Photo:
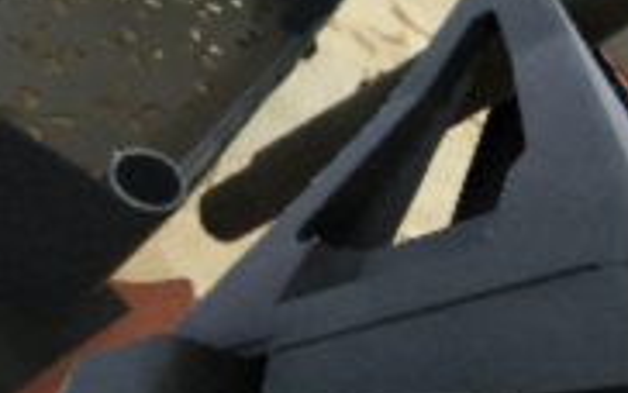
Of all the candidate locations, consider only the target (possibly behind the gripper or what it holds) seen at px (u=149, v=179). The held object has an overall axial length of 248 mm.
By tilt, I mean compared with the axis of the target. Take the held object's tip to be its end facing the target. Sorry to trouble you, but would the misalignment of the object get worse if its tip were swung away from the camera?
Yes
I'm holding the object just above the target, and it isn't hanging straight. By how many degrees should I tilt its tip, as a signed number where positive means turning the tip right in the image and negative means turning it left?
13°
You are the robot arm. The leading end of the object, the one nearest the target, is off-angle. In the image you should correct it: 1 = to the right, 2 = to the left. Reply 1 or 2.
1
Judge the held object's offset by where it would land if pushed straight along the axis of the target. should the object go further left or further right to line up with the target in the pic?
further left
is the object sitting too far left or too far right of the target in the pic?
too far right
